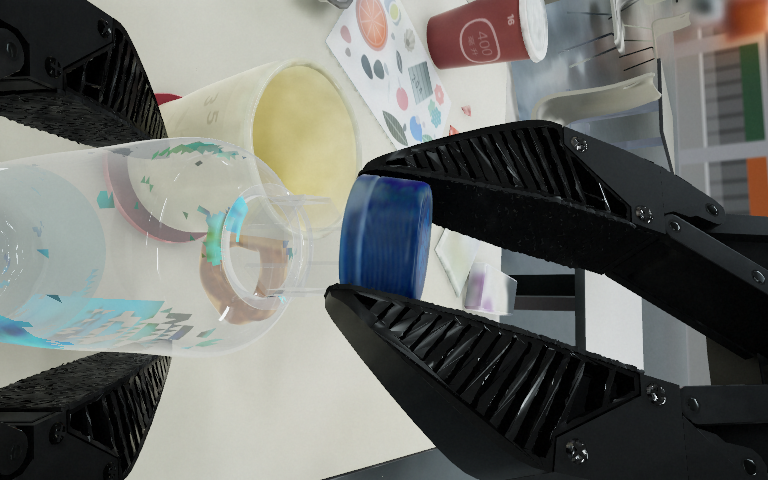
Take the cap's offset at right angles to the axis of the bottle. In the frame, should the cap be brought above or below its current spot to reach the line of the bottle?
Below

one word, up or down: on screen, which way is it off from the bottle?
up

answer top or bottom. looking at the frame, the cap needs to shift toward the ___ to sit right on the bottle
bottom

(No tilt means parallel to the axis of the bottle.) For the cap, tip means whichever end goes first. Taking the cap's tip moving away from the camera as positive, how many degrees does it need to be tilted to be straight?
22°

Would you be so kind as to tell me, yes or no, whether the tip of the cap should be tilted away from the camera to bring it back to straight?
Yes

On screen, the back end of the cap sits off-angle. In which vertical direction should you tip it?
Up

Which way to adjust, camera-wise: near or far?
Near.
